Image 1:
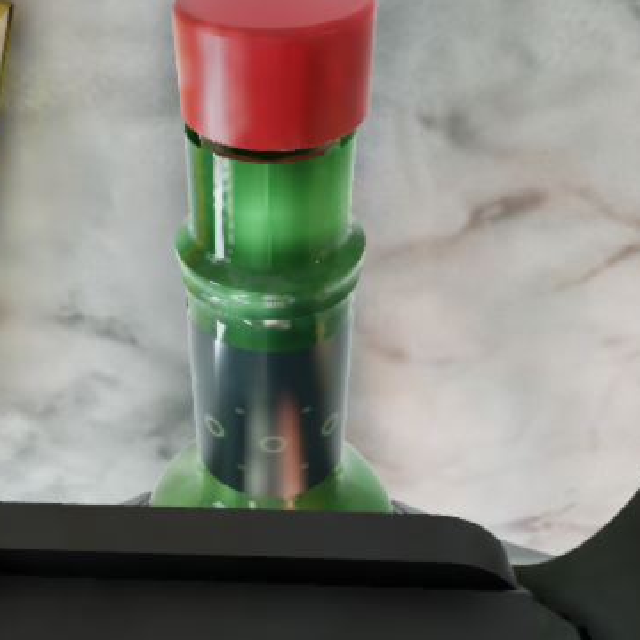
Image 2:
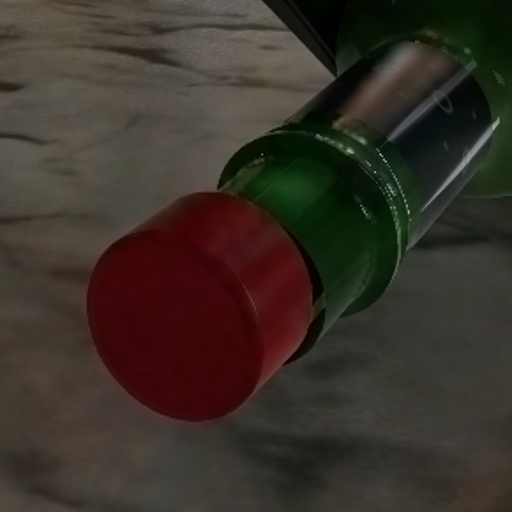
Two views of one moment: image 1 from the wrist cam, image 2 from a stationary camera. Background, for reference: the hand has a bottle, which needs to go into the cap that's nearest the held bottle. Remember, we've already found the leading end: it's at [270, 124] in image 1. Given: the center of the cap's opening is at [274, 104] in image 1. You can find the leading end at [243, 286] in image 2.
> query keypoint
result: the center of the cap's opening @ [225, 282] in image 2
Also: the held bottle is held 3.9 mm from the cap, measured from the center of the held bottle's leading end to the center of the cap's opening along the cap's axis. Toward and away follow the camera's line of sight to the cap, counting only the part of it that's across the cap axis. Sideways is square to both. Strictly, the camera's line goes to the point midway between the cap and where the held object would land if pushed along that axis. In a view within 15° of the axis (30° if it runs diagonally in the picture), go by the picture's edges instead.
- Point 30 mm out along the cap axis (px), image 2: [325, 197]
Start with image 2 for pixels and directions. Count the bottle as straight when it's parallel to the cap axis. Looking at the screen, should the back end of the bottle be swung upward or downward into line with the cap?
downward
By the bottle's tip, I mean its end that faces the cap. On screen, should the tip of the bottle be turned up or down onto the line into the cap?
up
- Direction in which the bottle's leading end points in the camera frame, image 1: [-0.02, -0.85, -0.52]
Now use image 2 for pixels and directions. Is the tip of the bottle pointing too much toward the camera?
No
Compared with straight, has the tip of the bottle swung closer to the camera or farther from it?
farther
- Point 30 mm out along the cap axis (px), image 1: [275, 287]
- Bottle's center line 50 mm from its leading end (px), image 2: [395, 136]
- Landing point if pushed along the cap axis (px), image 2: [229, 299]
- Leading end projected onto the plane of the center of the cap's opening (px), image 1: [269, 96]
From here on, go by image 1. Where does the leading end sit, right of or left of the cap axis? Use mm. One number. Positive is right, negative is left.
-0.6
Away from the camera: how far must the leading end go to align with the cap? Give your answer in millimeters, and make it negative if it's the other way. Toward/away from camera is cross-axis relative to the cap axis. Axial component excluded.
-2.1
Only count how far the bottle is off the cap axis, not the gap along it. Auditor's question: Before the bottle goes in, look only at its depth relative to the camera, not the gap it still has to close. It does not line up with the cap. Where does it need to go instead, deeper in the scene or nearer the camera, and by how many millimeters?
Nearer the camera, 2.1 mm
